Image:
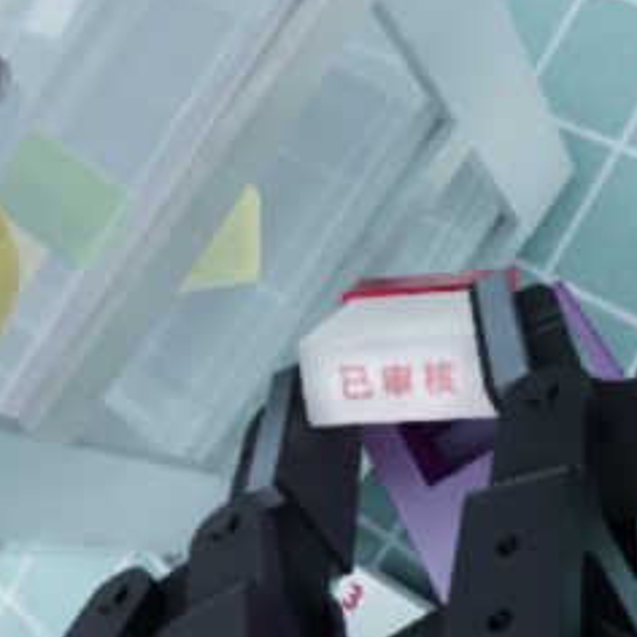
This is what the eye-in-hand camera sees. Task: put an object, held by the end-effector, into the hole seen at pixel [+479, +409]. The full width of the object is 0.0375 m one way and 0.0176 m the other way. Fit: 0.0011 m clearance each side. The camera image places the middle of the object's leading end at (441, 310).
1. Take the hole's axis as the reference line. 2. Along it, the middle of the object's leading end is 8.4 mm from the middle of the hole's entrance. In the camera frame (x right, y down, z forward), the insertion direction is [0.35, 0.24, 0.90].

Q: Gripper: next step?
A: Tilt the object's rear end 9.6° left and 28.3° up in the image, pivoting on its leading end. Turn it 30.2° counterclockwise, as seen from its rear end. Move the object 6 mm right and 23 mm down in the image. Then slide it straight in.
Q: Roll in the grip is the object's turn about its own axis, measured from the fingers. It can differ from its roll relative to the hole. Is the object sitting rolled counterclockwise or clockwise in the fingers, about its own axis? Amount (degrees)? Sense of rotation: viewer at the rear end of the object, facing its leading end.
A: clockwise, 20.4°
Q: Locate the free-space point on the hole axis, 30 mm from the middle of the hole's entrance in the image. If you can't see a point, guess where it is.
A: (438, 382)
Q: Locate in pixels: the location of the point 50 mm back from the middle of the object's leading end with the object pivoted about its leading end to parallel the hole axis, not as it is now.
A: (354, 232)
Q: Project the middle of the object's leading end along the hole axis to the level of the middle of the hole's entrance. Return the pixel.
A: (452, 319)
